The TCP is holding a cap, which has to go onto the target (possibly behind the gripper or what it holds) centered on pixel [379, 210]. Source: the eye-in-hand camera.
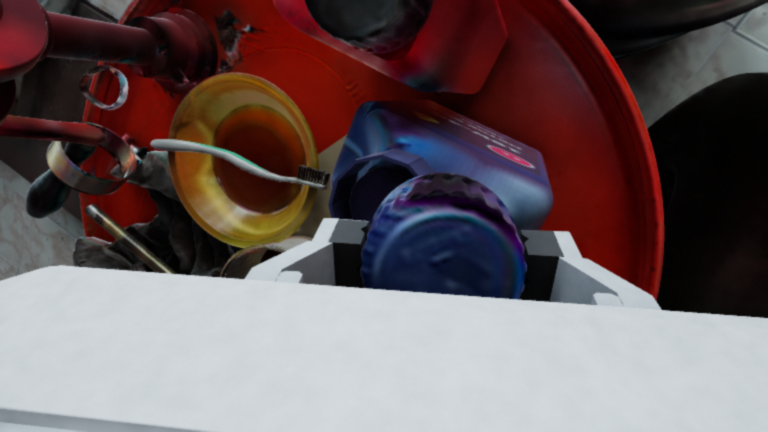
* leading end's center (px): [441, 245]
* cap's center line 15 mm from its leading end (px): [441, 260]
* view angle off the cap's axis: 17°
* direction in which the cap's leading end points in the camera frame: [0.12, -0.23, 0.97]
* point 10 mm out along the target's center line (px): [371, 216]
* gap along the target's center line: 18.9 mm
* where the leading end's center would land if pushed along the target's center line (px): [450, 230]
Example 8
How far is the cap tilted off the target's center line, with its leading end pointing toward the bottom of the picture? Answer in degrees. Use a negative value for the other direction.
1
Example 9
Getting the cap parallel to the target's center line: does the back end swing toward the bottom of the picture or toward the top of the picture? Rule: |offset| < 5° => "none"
none
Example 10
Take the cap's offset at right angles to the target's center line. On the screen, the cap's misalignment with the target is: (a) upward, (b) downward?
(b) downward
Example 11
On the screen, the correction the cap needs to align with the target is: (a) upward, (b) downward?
(a) upward
